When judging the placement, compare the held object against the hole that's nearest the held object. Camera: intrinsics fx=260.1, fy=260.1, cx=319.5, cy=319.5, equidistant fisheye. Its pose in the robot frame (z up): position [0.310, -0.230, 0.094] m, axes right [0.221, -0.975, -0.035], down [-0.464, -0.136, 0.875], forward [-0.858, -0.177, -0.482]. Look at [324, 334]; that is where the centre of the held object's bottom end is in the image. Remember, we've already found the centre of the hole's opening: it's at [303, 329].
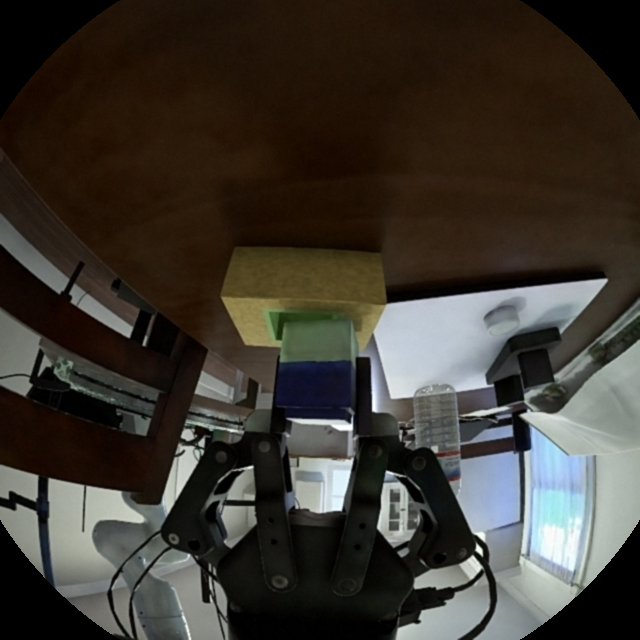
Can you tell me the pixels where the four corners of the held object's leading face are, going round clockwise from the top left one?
[283, 322], [351, 317], [358, 344], [303, 347]

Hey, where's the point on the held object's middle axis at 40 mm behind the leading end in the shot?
[320, 414]

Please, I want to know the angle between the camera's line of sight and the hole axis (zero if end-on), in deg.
63.4°

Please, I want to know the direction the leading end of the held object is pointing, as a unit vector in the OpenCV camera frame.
[0.05, -0.89, 0.46]

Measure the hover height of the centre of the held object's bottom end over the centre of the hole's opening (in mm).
5 mm

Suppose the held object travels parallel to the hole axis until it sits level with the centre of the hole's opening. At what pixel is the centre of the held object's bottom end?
[324, 325]

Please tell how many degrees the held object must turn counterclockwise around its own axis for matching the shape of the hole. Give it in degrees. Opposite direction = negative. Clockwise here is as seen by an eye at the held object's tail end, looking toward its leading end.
-16.0

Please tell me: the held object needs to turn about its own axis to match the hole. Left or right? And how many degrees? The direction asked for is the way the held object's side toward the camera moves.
right, 16.0°

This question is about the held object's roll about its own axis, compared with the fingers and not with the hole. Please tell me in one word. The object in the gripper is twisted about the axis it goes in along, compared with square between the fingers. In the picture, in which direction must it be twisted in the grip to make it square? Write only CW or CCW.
CW

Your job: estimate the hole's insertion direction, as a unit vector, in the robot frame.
[0.00, 0.00, -1.00]

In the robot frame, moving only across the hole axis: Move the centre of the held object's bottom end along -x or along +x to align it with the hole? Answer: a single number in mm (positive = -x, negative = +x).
7

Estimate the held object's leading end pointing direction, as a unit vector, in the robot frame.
[0.03, -0.01, -1.00]

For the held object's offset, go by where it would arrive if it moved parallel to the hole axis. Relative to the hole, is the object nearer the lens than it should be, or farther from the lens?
Nearer

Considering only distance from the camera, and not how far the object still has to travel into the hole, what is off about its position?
It is too close to the camera

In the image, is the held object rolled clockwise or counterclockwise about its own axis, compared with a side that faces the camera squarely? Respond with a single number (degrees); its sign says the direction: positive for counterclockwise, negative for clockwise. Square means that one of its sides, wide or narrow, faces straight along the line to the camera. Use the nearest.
14.0

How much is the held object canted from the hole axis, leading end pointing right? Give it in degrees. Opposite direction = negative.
0.8

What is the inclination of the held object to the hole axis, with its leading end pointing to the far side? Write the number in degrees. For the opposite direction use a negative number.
-1.3

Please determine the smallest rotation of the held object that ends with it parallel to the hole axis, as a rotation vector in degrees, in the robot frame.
[1, 1, 0]
